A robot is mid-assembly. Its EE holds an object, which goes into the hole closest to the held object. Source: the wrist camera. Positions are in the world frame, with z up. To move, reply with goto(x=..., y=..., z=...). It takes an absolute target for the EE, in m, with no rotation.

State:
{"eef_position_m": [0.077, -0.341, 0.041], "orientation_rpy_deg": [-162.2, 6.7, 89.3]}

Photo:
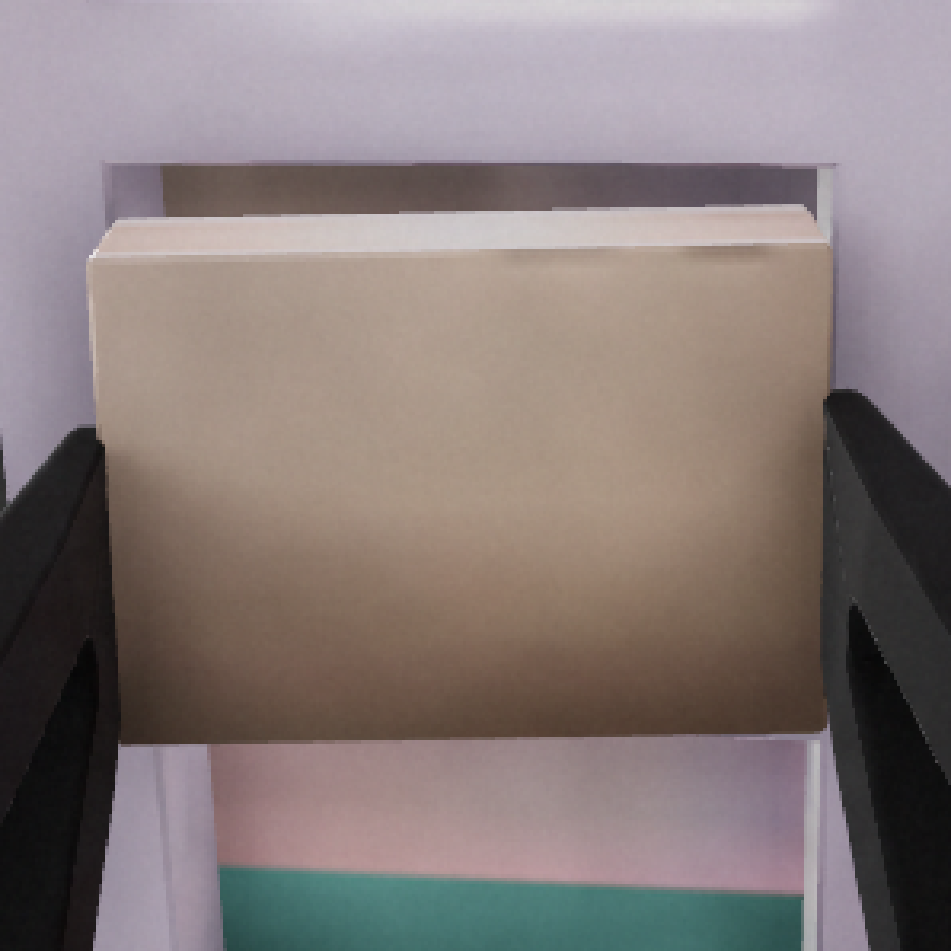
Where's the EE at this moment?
[0.077, -0.341, 0.041]
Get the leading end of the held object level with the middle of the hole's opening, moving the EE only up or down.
goto(x=0.077, y=-0.341, z=0.036)
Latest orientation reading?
[-162.2, 6.7, 89.3]
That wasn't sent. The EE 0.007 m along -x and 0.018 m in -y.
goto(x=0.070, y=-0.359, z=0.041)
